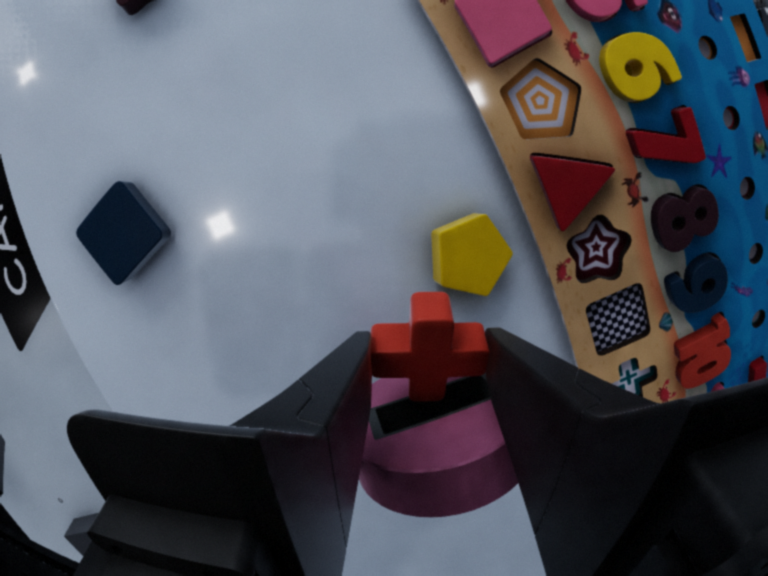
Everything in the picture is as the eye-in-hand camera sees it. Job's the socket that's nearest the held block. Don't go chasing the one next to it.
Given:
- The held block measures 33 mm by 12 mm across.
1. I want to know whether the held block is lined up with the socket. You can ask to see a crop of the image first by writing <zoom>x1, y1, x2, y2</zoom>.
<zoom>280, 270, 540, 530</zoom>
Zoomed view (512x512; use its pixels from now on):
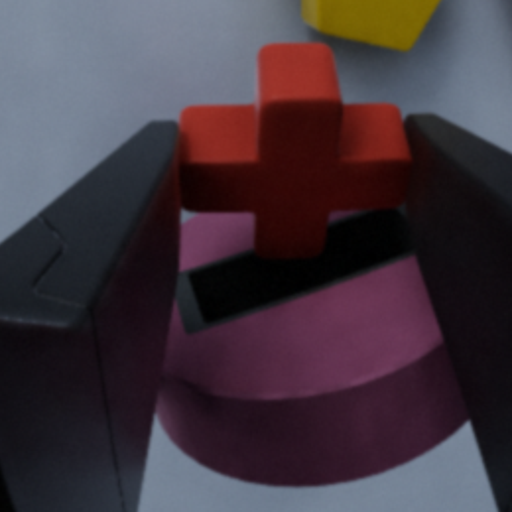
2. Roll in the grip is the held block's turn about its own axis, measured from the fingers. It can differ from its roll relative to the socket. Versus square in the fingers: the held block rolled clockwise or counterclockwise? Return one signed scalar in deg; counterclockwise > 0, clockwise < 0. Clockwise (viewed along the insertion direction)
-1
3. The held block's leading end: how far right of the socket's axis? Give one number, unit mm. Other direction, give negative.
-1.9
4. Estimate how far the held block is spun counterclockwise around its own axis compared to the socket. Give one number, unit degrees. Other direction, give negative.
-15
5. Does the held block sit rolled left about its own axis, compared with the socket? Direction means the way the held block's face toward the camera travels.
Yes
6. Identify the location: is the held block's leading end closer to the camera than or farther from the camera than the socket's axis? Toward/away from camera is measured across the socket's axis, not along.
Farther
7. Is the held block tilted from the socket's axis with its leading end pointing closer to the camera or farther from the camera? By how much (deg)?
Farther, 21°
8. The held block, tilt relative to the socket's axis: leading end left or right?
Left
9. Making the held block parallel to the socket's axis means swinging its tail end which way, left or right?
Left
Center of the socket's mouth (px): (305, 261)
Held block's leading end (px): (286, 230)
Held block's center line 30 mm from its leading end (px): (298, 85)
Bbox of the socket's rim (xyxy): [187, 203, 430, 324]
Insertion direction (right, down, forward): [0.25, 0.93, 0.26]
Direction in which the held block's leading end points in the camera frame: [0.02, 0.81, 0.59]
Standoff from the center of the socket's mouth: 3.8 mm
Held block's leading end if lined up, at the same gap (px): (301, 240)
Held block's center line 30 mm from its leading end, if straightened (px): (243, 55)
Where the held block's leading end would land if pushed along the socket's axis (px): (291, 250)
